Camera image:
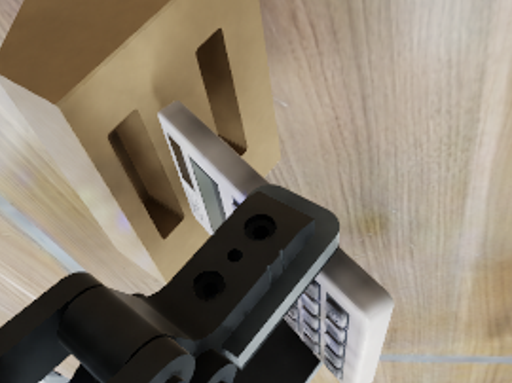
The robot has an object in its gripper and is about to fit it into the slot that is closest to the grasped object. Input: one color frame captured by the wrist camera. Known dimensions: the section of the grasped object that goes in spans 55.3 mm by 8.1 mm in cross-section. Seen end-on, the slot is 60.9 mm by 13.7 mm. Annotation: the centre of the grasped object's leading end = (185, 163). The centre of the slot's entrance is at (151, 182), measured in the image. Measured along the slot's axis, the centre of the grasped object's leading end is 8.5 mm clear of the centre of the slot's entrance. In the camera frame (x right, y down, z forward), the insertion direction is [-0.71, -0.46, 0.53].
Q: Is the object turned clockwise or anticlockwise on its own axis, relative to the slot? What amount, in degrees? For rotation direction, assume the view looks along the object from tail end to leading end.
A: clockwise, 2°
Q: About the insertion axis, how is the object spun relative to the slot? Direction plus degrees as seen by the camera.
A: CW 2°
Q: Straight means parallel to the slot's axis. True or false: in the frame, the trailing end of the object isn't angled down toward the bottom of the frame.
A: False
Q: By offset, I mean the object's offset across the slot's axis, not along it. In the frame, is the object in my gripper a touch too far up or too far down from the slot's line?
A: up
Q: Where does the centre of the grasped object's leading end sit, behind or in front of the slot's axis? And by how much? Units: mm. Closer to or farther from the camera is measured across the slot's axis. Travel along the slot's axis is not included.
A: 0 mm
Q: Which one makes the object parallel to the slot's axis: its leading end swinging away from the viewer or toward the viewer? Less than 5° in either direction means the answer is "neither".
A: toward
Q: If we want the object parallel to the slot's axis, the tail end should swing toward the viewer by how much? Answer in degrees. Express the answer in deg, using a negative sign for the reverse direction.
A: -7
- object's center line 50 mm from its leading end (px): (276, 261)
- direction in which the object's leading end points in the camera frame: [-0.51, -0.64, 0.58]
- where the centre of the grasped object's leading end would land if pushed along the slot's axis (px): (168, 154)
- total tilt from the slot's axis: 16°
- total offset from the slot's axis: 12 mm
